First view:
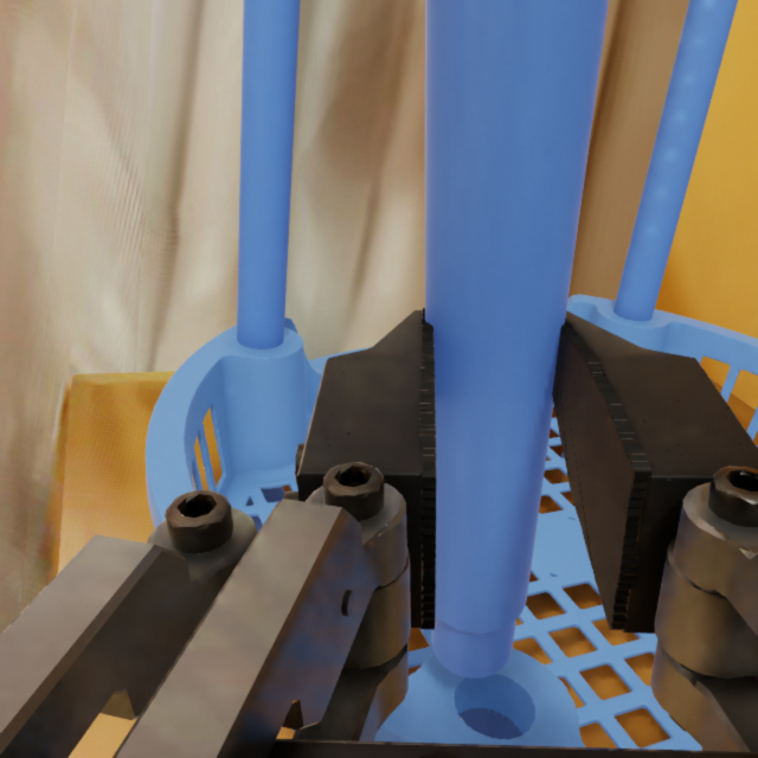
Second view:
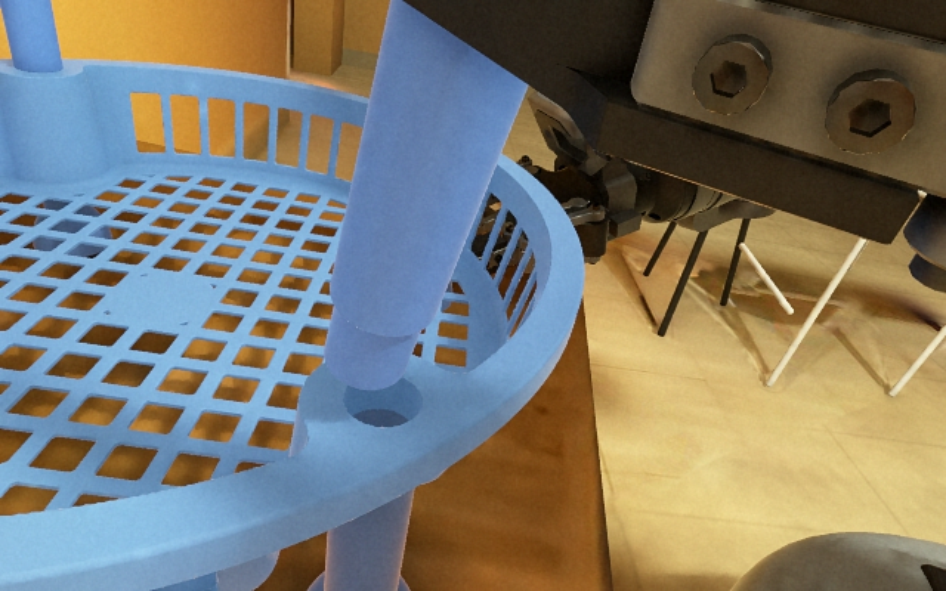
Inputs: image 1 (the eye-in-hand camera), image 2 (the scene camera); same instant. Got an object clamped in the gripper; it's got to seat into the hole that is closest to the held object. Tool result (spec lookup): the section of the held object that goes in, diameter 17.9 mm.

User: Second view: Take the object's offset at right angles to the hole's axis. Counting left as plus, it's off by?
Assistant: 4.9 mm
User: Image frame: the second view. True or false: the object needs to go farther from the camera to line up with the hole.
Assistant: True
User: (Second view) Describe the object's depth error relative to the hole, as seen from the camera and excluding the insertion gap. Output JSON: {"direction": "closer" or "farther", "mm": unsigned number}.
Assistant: {"direction": "closer", "mm": 6.2}
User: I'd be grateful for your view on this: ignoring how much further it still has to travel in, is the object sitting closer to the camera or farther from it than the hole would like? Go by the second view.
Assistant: closer
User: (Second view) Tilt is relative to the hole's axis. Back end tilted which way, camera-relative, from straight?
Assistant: Toward the camera.
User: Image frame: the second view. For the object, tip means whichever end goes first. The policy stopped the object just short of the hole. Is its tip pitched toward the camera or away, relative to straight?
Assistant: Its tip is pitched away from the camera.
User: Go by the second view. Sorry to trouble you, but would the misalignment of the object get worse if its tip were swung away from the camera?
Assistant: Yes
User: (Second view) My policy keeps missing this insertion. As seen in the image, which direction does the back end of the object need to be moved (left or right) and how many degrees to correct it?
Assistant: Left, 7.7 degrees
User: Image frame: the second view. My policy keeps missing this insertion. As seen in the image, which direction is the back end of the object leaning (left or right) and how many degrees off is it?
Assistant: Right, 7.7 degrees
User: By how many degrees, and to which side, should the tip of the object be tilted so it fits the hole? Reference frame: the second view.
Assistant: 7.7° to the right
